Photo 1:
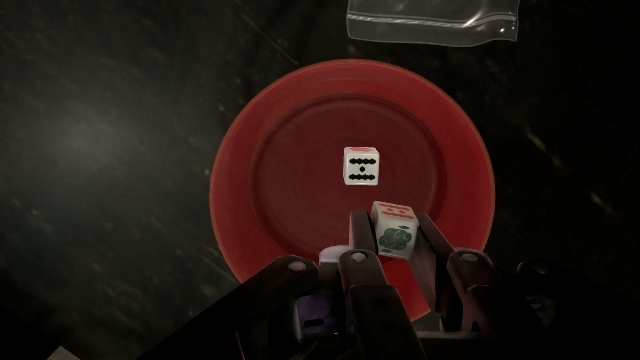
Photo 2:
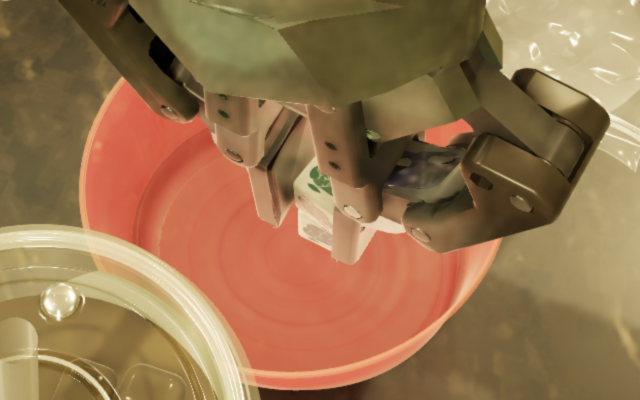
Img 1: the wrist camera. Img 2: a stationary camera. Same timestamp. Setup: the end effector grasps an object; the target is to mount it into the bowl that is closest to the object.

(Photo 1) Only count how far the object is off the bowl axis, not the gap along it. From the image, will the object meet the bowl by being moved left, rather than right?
Yes
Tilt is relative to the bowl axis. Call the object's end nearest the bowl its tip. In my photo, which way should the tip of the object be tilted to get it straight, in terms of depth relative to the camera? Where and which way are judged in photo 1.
Away from the camera
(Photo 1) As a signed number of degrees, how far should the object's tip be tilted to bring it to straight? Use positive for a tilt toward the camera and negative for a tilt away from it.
-5°
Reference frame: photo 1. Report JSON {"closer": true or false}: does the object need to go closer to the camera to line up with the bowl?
{"closer": true}
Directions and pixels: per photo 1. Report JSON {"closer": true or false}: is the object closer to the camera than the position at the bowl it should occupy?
{"closer": false}
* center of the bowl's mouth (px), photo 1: [350, 207]
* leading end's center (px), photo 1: [388, 220]
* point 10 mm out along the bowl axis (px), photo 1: [352, 215]
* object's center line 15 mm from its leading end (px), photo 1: [394, 237]
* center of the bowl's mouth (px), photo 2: [293, 176]
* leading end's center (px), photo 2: [335, 202]
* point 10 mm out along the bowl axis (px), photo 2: [292, 157]
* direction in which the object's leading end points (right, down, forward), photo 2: [0.03, 0.41, 0.91]
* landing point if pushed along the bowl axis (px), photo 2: [335, 210]
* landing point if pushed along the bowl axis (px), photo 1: [386, 217]
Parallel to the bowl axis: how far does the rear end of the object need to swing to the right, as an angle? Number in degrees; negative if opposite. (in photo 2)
1
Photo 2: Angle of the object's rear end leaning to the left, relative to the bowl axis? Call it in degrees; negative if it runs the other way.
1
